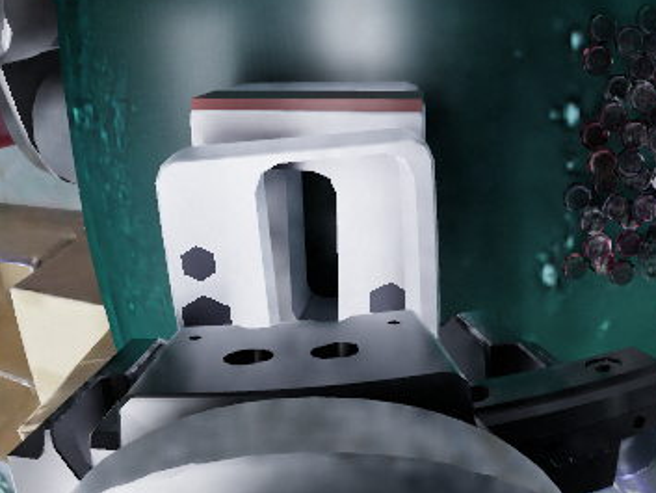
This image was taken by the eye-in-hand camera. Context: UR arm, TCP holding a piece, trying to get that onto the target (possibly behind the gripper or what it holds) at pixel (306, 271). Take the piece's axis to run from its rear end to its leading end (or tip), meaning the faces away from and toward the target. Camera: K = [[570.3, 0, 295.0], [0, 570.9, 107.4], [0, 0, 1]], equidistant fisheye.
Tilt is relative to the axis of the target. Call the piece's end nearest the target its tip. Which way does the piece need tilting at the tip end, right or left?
Right
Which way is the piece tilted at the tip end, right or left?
Left
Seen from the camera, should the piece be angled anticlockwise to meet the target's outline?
No
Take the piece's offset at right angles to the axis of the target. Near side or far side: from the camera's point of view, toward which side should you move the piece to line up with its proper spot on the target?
Near side
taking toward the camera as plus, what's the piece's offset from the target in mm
-5 mm
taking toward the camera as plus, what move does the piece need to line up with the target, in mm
+5 mm
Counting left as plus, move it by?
6 mm
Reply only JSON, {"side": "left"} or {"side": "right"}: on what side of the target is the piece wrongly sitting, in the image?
{"side": "right"}
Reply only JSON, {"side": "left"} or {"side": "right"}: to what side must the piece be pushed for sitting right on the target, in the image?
{"side": "left"}
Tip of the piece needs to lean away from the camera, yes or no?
No
